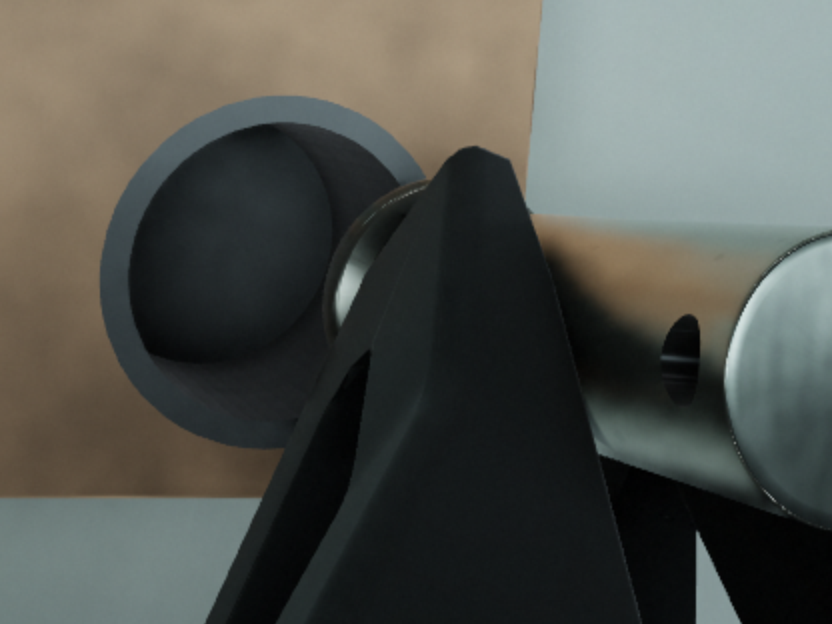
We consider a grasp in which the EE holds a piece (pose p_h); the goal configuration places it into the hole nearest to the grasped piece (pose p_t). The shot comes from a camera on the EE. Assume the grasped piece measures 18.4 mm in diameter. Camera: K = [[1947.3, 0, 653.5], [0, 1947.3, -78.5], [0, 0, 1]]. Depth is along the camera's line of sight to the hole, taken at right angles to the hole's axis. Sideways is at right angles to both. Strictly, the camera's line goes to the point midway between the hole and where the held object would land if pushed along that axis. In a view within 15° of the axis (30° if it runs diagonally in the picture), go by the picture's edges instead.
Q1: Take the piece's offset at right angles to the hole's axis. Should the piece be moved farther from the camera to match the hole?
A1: No
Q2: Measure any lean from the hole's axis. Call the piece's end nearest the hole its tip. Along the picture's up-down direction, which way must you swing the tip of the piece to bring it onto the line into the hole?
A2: Upward
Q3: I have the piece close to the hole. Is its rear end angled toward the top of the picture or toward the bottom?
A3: Top
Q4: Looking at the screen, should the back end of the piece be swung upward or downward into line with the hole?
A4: downward
